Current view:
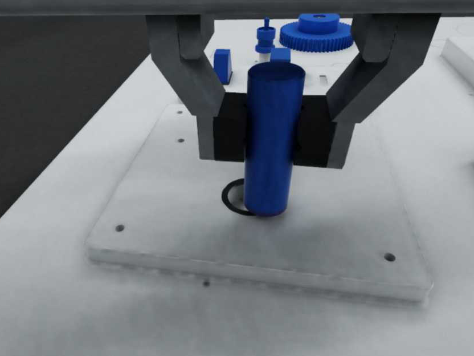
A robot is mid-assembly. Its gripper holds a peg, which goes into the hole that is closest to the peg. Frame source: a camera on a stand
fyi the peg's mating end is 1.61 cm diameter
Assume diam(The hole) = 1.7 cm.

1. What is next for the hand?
Shift the peg 6.0 mm left and 5.3 mm away from the camera. Then push it straight in.
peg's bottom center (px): [265, 203]
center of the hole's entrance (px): [249, 195]
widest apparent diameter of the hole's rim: 44 px
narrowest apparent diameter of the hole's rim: 29 px
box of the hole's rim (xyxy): [227, 182, 272, 210]
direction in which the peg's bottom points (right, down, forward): [0.05, 0.78, 0.62]
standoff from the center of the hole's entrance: 1.5 mm
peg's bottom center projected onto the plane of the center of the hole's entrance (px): [265, 206]
